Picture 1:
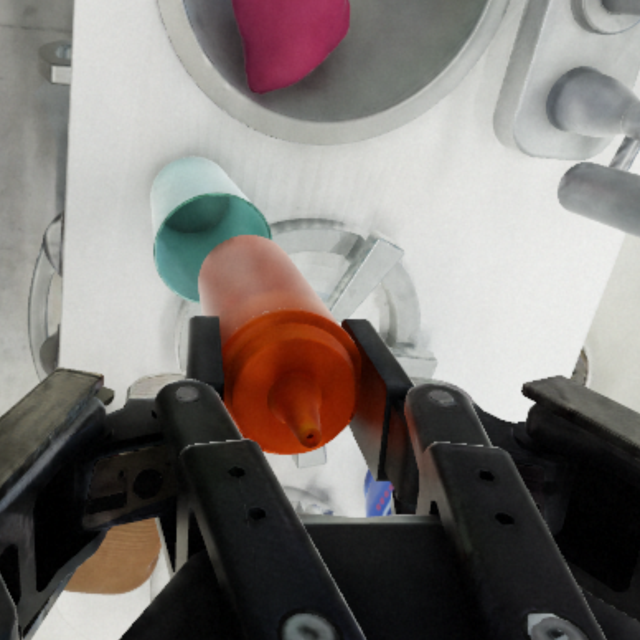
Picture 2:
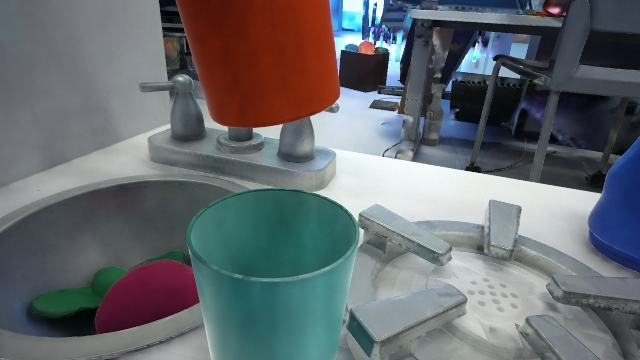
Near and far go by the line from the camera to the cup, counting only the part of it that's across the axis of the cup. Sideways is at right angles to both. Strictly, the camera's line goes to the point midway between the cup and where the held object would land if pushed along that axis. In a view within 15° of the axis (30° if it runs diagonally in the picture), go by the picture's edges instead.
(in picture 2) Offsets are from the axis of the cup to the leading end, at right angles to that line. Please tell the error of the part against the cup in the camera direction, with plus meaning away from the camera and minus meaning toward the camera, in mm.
+6.4 mm
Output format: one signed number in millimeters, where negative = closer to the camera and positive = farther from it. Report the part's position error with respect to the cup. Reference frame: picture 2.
6.4
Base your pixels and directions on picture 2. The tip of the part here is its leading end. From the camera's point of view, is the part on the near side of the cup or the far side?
The far side.
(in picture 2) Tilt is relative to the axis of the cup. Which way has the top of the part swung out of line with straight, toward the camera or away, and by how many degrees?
Toward the camera, 2°
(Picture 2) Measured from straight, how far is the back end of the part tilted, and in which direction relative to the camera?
2°, toward the camera
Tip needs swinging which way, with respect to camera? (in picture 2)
Toward the camera.
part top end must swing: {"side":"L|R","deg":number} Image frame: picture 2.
{"side":"R","deg":11}
